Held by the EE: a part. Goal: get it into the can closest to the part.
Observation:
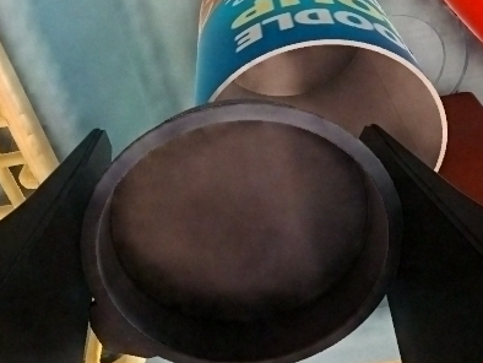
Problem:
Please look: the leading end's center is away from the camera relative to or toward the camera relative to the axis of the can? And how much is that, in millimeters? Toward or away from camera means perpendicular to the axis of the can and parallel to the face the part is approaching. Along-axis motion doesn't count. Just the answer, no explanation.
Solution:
away, 3.1 mm
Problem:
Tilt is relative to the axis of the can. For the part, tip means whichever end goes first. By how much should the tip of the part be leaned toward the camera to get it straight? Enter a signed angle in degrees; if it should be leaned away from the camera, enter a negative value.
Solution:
9°
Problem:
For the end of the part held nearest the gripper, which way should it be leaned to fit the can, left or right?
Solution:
left
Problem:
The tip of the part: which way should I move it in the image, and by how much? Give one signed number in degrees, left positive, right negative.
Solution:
-3°
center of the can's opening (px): (319, 154)
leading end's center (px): (241, 219)
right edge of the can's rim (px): (443, 136)
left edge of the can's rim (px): (197, 172)
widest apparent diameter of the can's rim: 249 px
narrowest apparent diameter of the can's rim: 196 px
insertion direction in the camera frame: [-0.03, -0.52, 0.86]
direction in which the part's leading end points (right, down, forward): [-0.05, -0.38, 0.92]
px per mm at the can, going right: 4.1
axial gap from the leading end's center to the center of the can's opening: 15.0 mm
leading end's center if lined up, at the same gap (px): (330, 196)
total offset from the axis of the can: 20.5 mm
